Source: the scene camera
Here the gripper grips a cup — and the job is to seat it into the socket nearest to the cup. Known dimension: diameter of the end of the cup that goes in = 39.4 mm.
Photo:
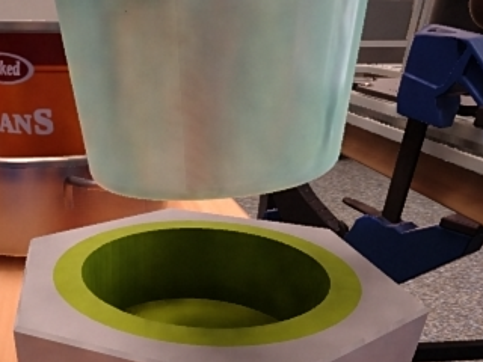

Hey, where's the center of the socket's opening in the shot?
x=203, y=268

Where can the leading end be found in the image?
x=210, y=171

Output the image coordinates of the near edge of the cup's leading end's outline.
x=207, y=204

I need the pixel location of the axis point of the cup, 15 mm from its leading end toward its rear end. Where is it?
x=208, y=61

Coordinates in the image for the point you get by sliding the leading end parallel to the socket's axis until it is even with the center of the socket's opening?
x=202, y=266

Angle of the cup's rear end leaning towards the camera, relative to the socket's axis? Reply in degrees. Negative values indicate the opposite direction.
-1
